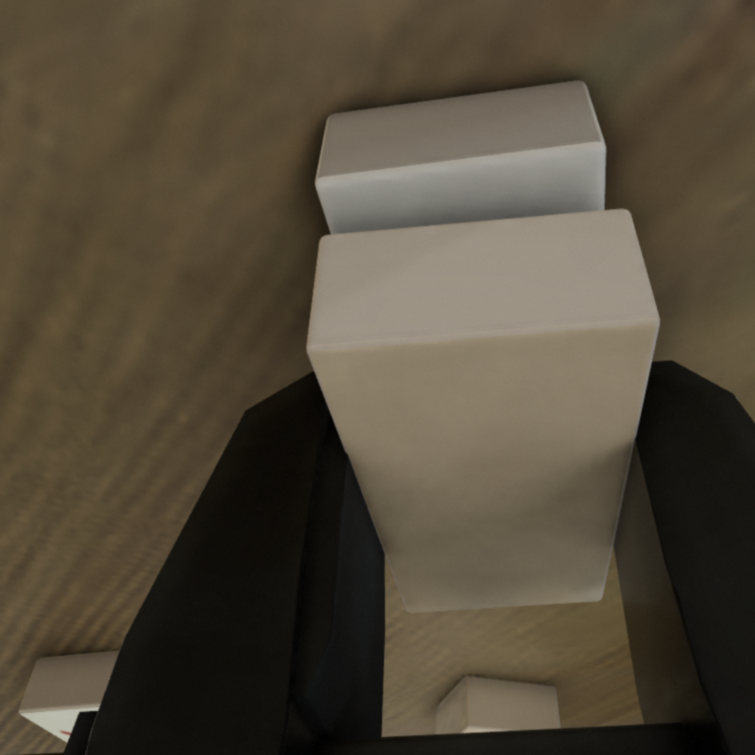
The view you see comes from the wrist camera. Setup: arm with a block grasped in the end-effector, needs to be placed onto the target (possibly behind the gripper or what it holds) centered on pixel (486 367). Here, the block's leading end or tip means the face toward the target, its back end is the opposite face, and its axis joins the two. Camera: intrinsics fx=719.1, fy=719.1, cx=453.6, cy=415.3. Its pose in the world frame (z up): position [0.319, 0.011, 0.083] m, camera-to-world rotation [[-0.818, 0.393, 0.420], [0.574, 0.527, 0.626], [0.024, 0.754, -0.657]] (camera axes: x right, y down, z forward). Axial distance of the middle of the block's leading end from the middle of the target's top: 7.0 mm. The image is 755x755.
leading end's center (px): [487, 408]
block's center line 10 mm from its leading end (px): [492, 475]
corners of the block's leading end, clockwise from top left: [318, 232], [630, 204], [589, 513], [405, 526]
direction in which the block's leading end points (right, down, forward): [-0.03, -0.80, 0.59]
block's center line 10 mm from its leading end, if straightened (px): [492, 472]
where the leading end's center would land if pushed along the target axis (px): [485, 369]

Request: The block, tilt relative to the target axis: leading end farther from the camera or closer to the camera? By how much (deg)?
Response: 5° closer

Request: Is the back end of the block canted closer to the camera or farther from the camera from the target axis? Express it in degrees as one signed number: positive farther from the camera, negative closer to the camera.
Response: 5

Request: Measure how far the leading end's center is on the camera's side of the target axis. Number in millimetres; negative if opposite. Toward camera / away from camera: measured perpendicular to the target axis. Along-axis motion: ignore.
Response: -0.5

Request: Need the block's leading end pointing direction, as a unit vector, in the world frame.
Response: [-0.04, -0.07, -1.00]

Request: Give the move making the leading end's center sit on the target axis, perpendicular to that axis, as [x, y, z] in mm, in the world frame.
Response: [-0.5, -0.3, 0.0]

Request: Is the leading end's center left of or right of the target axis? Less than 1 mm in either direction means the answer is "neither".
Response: neither

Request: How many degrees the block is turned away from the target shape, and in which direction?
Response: 3° clockwise

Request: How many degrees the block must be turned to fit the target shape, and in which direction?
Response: 3° counterclockwise

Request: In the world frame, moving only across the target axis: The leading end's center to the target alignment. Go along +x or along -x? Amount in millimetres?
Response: 0.5 mm -x
